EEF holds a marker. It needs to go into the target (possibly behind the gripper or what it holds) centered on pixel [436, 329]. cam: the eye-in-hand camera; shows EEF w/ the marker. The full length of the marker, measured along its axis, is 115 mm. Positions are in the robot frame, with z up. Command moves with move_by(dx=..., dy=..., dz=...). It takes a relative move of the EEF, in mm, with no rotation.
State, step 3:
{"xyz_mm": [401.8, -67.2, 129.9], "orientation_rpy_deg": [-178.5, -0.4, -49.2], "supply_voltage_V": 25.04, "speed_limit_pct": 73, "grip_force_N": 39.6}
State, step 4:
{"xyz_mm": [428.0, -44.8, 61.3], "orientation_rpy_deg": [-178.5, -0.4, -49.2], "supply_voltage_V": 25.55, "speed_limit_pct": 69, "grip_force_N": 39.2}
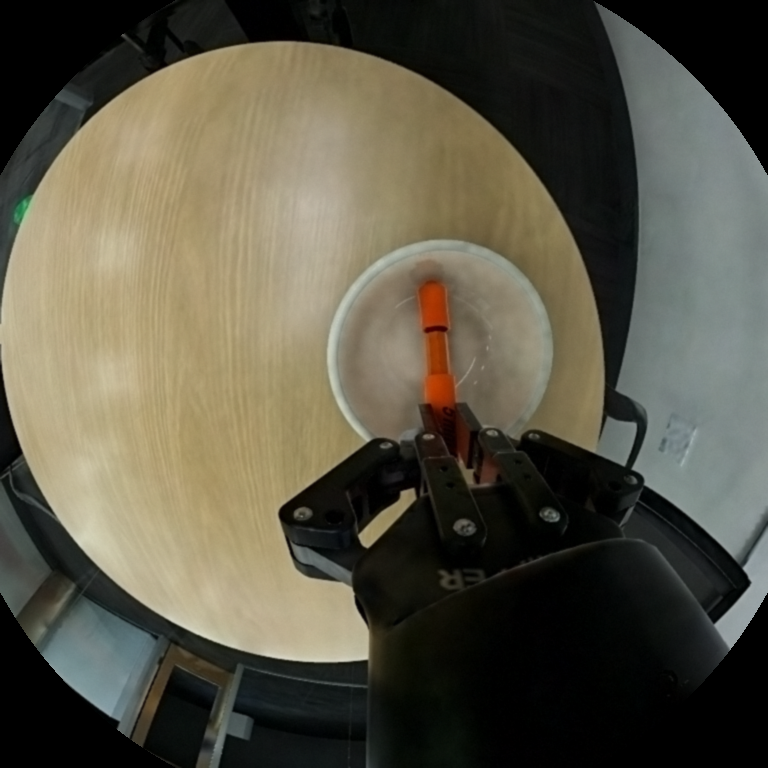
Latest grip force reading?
39.2 N
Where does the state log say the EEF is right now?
[428.0, -44.8, 61.3]
